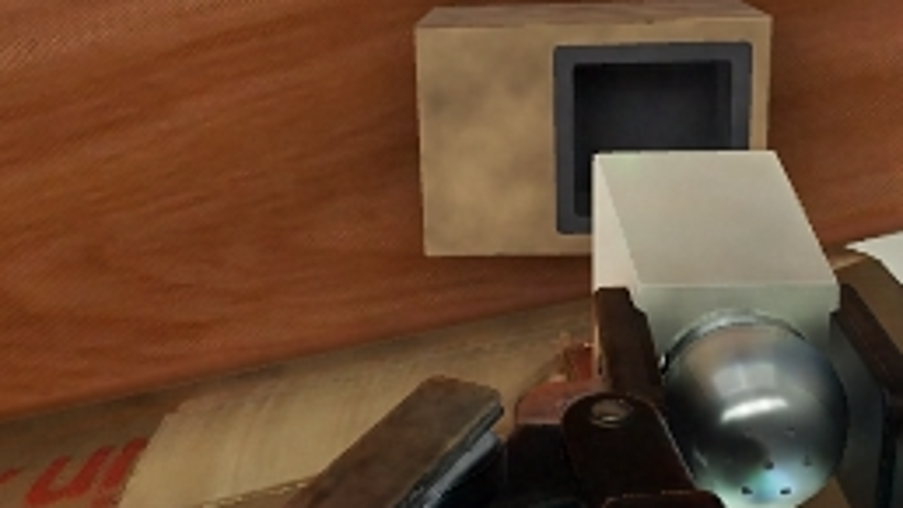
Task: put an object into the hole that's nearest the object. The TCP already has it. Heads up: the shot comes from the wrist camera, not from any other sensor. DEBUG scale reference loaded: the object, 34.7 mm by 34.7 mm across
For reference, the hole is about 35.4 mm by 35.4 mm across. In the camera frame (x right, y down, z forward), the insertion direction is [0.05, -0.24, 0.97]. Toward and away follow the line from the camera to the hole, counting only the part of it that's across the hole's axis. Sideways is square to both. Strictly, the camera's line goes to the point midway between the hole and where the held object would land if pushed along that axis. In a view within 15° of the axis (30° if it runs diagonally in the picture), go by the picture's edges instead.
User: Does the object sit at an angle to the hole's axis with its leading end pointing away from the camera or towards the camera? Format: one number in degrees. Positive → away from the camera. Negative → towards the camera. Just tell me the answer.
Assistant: -4
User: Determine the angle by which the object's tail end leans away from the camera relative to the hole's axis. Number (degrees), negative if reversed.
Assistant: +4
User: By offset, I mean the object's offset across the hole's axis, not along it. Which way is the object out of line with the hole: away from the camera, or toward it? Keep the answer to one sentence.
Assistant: It is out of line away from the camera.
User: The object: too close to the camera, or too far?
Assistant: Too far
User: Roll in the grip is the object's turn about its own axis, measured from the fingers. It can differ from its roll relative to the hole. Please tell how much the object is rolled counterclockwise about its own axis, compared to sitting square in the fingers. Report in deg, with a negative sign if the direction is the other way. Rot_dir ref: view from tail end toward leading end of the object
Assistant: 0
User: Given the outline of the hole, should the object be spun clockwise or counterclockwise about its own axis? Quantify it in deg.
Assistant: 0°
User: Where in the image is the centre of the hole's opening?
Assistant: x=651, y=140
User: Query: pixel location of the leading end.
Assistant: x=681, y=234
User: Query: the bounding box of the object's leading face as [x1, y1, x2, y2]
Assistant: [593, 148, 775, 316]
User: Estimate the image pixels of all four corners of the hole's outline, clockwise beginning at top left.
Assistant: x=572, y=64, x=732, y=60, x=729, y=213, x=574, y=216
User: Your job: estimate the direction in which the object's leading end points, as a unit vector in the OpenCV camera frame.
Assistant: [0.04, -0.30, 0.95]
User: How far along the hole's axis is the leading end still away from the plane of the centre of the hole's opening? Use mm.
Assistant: Unclear from nearly end-on: probably 13 to 38 mm. A look from the side would help.
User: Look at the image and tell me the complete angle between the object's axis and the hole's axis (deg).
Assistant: 4
